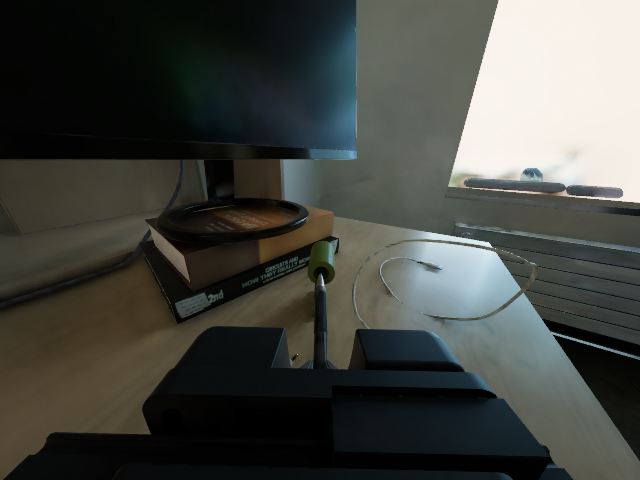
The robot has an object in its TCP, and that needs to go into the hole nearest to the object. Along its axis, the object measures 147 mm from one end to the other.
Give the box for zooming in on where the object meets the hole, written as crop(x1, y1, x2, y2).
crop(260, 220, 360, 320)
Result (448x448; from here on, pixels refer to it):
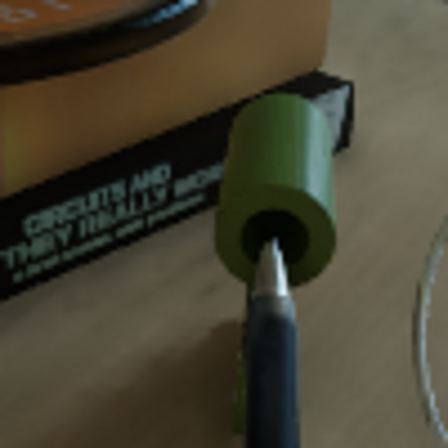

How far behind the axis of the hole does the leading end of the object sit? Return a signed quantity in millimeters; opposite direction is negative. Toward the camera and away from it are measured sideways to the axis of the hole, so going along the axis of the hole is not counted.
0.1

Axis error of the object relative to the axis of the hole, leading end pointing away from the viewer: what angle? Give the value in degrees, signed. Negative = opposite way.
-20

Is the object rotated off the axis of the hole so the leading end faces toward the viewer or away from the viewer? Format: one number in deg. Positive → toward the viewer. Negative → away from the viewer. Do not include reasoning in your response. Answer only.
20

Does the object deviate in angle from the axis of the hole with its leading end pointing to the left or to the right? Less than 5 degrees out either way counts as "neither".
neither
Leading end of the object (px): (271, 243)
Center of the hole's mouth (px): (274, 239)
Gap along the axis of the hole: 1.7 mm
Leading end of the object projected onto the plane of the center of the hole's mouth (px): (271, 239)
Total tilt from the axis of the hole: 20 degrees
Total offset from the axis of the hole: 0.7 mm
